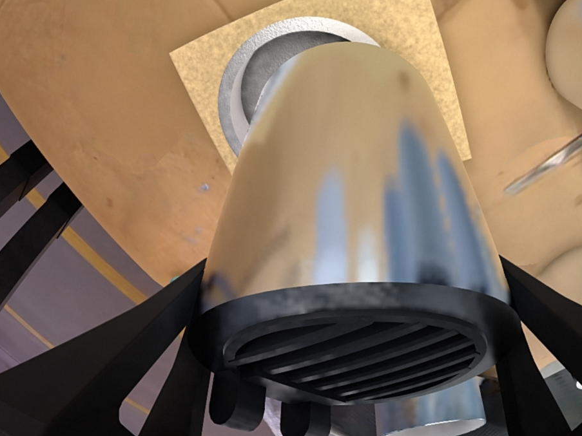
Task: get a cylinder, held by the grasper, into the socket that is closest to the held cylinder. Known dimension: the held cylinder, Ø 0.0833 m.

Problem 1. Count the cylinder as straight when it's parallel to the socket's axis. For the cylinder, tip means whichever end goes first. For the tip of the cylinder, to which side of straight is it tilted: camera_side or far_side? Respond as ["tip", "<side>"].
["tip", "camera_side"]
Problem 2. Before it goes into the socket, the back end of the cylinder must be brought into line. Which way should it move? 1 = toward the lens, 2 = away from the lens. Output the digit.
1
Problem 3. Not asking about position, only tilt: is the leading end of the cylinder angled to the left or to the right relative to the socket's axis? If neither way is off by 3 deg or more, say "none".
none
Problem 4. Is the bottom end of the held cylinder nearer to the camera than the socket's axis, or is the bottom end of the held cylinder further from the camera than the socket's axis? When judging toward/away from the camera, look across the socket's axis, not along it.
nearer
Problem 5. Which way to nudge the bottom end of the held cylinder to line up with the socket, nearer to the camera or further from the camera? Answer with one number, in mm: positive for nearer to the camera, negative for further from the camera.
-2.8
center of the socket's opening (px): (310, 112)
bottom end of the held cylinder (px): (346, 127)
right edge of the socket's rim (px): (391, 118)
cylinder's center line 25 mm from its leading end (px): (348, 162)
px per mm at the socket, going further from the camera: 1.8
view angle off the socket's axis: 22 deg
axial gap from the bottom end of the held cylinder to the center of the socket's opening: 22.9 mm
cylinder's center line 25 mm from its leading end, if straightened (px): (348, 153)
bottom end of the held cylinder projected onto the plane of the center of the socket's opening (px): (345, 110)
